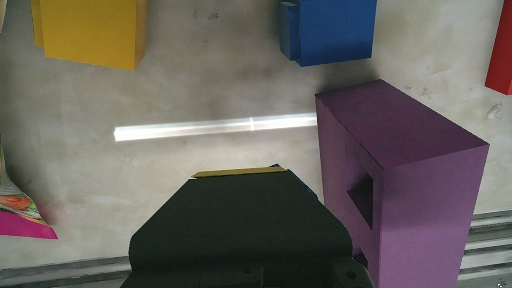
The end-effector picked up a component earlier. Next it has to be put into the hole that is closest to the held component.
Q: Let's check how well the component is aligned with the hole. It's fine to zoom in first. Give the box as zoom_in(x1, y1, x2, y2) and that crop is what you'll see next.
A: zoom_in(260, 138, 410, 288)
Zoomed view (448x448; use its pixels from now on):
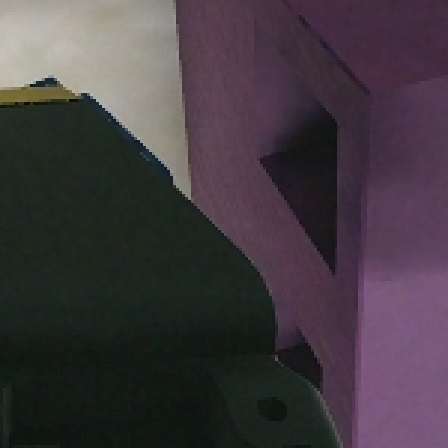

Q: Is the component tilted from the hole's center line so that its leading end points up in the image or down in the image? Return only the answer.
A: Up

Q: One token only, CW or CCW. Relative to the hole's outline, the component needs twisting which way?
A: CCW

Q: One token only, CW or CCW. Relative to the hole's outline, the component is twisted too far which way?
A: CW

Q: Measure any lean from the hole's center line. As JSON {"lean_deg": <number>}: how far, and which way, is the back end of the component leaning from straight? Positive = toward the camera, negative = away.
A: {"lean_deg": 21}

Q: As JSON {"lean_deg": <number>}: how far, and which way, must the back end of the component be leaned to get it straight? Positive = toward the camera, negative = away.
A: {"lean_deg": -21}

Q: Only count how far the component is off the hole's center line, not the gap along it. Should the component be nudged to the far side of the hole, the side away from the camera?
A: No

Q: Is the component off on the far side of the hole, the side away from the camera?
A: Yes
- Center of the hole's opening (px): [292, 144]
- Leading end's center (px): [120, 184]
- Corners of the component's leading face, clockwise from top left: [81, 84], [178, 175], [160, 286], [72, 191]
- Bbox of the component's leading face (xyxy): [72, 84, 178, 286]
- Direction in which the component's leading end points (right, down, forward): [0.86, -0.28, 0.42]
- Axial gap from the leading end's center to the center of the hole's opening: 30.2 mm
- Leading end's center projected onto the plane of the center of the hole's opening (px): [283, 145]
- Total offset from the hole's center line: 4.8 mm
